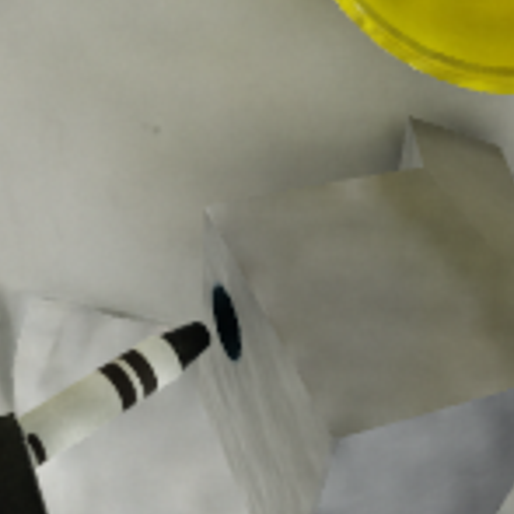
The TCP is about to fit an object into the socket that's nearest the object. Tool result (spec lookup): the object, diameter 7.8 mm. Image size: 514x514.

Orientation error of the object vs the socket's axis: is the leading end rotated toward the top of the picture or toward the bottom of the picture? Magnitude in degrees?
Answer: 16° up

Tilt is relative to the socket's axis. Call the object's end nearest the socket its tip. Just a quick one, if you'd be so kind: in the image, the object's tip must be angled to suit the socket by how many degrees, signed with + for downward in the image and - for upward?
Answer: +16°

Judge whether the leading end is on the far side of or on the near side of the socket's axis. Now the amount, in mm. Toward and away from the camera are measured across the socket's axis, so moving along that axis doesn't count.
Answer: 5.1 mm to the far side

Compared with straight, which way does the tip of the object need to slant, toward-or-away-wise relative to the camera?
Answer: Toward the camera

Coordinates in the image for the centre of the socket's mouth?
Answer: (226,323)

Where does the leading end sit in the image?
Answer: (204,332)

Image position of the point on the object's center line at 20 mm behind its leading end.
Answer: (109,391)

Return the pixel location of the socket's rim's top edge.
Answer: (216,284)

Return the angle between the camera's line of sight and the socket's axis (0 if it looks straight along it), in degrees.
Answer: 74

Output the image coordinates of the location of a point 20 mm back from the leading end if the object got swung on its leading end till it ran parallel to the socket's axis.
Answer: (87,360)

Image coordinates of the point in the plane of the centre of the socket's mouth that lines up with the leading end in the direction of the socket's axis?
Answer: (218,328)
